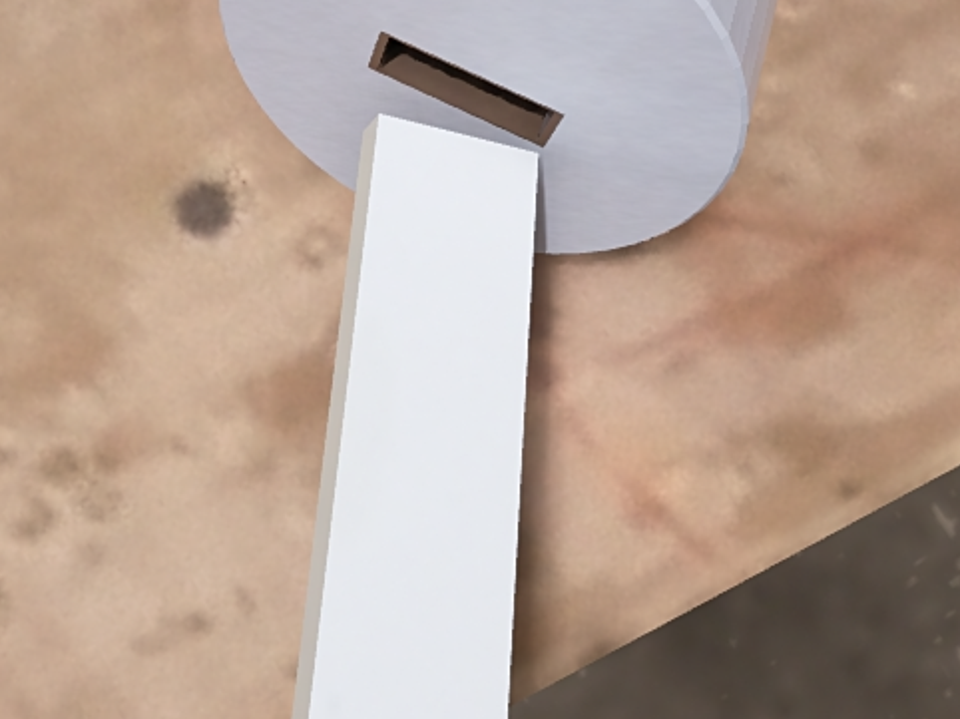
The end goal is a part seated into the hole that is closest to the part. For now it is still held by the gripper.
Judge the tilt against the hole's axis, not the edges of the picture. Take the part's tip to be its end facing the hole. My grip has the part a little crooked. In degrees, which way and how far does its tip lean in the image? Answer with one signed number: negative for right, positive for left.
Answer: 17°
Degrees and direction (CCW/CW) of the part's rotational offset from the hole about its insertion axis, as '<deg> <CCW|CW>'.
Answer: 10 CW
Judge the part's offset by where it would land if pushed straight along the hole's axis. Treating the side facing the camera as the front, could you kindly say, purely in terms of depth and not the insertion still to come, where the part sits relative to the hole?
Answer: Behind it
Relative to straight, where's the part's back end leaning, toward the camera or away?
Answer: It's leaning away from the camera.
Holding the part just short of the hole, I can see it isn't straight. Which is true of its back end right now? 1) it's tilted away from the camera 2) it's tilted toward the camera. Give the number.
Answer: 1
